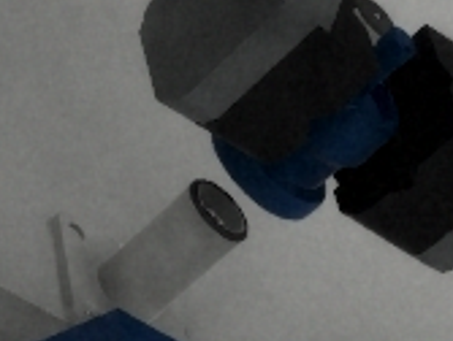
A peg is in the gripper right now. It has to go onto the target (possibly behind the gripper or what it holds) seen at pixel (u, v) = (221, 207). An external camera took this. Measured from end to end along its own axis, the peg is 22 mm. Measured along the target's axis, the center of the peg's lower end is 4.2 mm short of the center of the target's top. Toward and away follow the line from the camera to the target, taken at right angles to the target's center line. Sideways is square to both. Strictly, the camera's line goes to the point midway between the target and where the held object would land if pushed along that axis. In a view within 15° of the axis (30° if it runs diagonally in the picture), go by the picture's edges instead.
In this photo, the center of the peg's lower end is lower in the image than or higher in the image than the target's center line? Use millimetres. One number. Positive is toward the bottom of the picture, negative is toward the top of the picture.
-0.4
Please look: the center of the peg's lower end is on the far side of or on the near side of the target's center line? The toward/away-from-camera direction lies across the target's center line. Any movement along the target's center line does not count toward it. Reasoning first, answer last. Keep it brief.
Leading end at (257, 170), target at (221, 207)
Gap along the axis ≈ 4.2 mm
Pushed straight on, it lands at (231, 193)
Its miss has a component of 16.5 px to the far side
Scale that way ≈ 3.74 px/mm
Offset = 16.5 / 3.74 = 4.4 mm
Final answer: Far side
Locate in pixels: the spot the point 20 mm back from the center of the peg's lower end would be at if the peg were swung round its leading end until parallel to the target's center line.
(389, 51)
